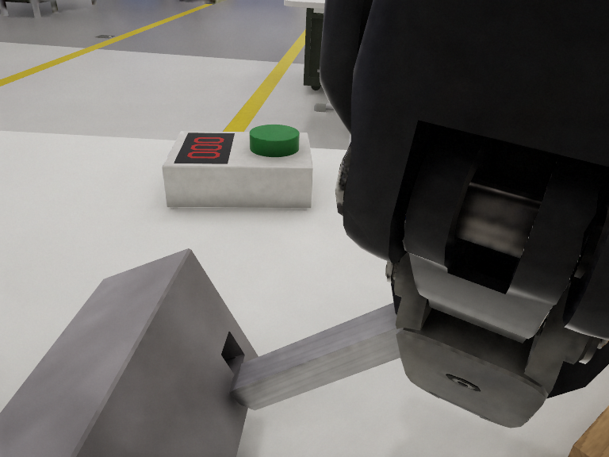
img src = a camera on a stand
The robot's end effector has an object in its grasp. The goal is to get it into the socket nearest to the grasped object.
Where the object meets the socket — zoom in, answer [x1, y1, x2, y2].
[190, 277, 370, 457]
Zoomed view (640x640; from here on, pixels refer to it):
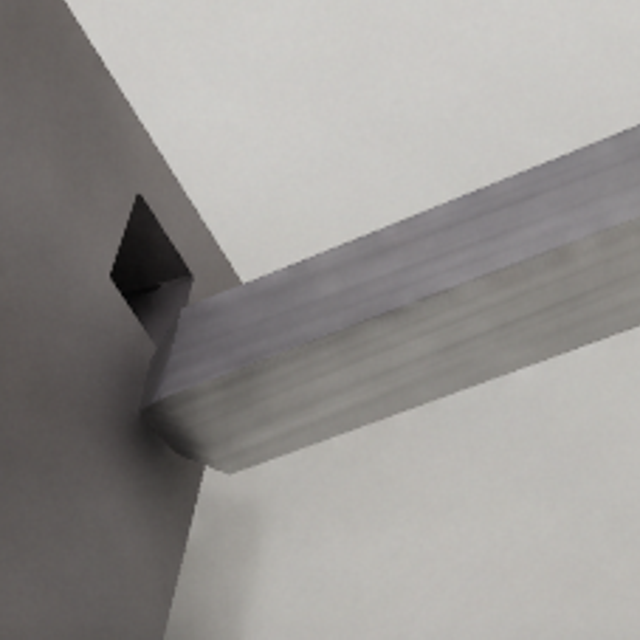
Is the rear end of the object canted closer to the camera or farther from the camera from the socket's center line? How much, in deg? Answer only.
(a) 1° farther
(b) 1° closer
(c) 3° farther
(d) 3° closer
d
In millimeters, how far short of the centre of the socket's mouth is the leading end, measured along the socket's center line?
0.5 mm
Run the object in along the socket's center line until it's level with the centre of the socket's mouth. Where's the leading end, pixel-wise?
(156, 409)
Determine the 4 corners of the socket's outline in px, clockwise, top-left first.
(138, 190), (194, 277), (169, 366), (108, 276)
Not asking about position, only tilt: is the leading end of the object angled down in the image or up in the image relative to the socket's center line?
Down
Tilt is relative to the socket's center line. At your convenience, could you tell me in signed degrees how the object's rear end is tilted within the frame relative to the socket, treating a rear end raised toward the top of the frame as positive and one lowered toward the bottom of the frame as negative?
+6°
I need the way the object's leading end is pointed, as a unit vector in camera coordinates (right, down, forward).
[-0.86, 0.41, 0.31]
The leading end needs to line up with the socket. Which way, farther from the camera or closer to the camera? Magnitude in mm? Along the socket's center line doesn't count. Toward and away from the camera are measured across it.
4.0 mm farther
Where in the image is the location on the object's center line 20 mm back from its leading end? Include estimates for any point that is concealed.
(392, 319)
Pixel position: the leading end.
(162, 407)
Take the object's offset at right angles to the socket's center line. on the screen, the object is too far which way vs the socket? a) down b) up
a
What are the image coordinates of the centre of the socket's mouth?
(153, 276)
